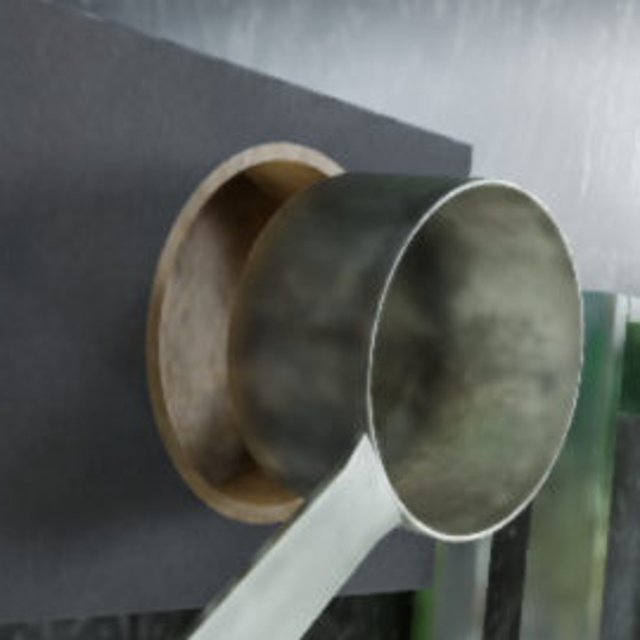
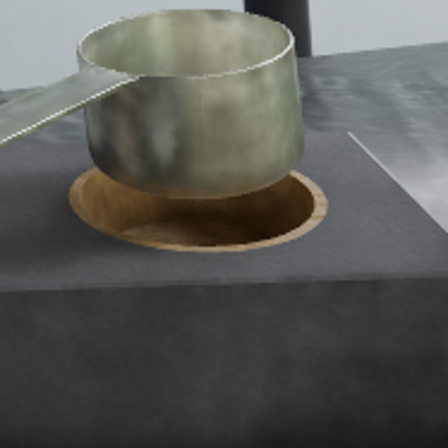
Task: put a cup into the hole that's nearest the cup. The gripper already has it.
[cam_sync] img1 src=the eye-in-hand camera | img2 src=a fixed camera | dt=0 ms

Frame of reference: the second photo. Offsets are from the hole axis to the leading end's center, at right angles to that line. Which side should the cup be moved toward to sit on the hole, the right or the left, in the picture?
left

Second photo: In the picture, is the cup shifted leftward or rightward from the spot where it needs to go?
It's shifted rightward.

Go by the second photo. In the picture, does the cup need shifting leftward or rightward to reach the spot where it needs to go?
It needs shifting leftward.

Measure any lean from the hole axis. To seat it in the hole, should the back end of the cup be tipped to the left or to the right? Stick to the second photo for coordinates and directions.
right

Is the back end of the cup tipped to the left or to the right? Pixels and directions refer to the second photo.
left

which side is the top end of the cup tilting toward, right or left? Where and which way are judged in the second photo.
left

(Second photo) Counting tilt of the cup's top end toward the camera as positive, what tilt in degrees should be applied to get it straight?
-4°

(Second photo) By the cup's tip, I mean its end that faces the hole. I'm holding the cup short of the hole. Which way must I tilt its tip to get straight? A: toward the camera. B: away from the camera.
A

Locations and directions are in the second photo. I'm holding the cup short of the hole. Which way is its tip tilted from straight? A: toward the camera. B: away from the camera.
B
